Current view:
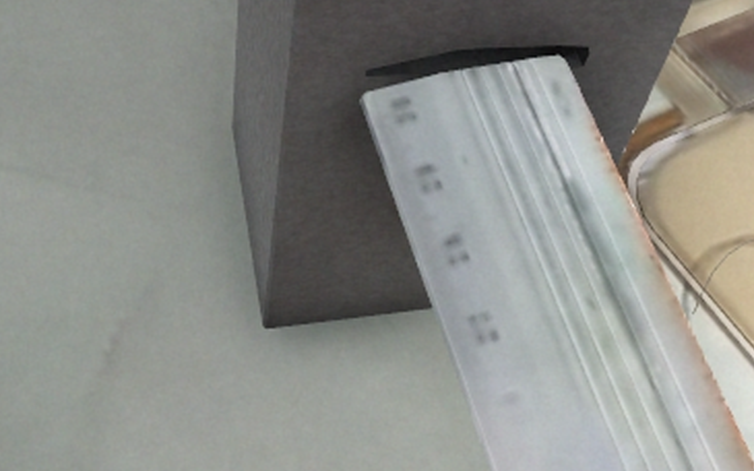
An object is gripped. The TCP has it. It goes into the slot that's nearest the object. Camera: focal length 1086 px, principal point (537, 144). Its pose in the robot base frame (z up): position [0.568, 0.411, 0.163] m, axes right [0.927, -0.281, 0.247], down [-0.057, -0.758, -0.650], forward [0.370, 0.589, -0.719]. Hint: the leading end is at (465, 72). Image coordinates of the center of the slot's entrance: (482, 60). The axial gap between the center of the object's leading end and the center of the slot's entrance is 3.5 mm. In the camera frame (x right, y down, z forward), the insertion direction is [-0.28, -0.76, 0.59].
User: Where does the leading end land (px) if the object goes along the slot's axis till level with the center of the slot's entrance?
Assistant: (459, 53)
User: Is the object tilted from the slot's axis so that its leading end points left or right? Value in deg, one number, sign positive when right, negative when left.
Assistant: -3
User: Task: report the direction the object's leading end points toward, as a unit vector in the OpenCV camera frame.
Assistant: [-0.36, -0.82, 0.44]
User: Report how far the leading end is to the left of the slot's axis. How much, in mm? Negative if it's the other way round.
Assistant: 2.6
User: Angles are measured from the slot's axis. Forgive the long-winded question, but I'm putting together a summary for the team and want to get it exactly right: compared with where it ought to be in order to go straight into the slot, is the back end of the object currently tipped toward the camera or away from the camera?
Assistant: Away
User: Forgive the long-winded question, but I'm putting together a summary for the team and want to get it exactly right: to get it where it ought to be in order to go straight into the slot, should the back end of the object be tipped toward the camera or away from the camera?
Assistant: Toward
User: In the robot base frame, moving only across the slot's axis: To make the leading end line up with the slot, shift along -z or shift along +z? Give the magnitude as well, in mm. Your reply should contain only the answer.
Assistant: -z, 1.4 mm
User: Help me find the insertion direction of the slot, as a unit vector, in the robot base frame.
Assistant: [0.00, 1.00, 0.00]
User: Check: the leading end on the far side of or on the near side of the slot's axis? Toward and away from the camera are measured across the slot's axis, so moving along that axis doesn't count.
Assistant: Near side
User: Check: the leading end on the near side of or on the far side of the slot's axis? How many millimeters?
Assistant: Near side, 2.8 mm
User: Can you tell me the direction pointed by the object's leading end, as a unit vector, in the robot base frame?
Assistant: [-0.12, 0.98, 0.13]
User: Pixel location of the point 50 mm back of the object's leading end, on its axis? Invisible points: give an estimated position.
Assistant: (613, 431)
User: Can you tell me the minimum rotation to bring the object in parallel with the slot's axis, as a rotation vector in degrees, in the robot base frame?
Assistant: [-8, 0, -7]
